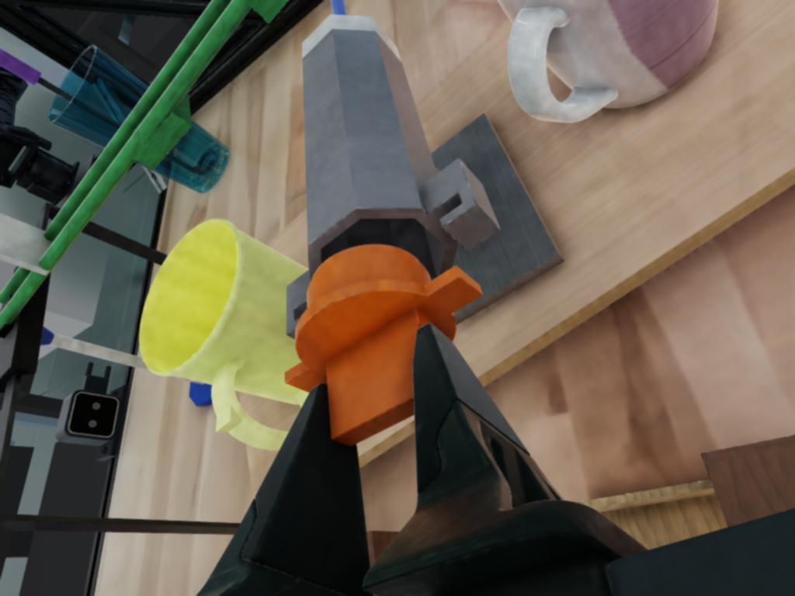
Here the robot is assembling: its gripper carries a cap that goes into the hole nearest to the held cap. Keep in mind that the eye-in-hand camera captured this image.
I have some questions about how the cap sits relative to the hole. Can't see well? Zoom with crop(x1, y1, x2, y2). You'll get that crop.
crop(210, 210, 520, 520)
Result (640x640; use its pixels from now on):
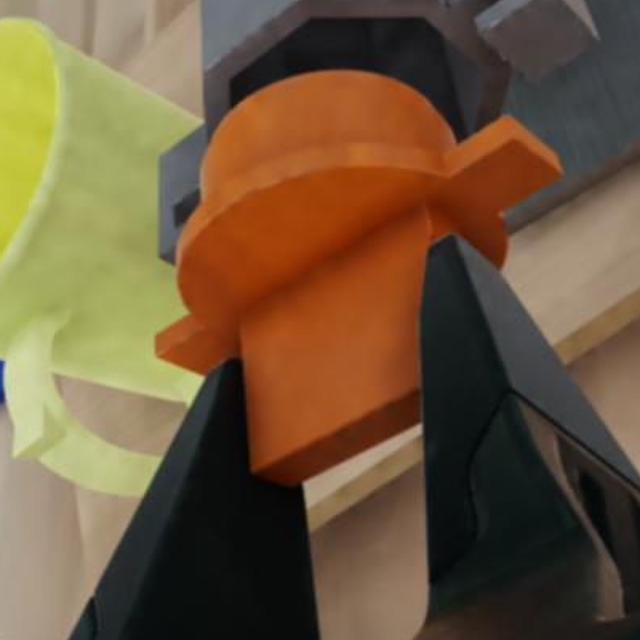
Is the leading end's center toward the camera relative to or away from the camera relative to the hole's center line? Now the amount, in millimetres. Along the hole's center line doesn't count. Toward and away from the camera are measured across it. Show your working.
Leading end at (327, 153), hole at (357, 116)
Gap along the axis ≈ 9.7 mm
Pushed straight in, it lands at (321, 108)
Its miss has a component of 12.5 px toward the camera
Scale that way ≈ 4.52 px/mm
Offset = 12.5 / 4.52 = 2.8 mm
So: 2.8 mm toward
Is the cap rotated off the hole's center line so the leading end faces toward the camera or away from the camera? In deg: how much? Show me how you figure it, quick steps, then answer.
If it were straight, the cap would be seen about 47° from end-on
It's seen about 50° from end-on
Its tail end leans 50 - 47 = 3° away from the camera, so its leading end points toward the camera
So: 3° toward
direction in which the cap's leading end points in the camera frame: [-0.15, -0.77, 0.62]
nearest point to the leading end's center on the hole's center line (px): (364, 160)
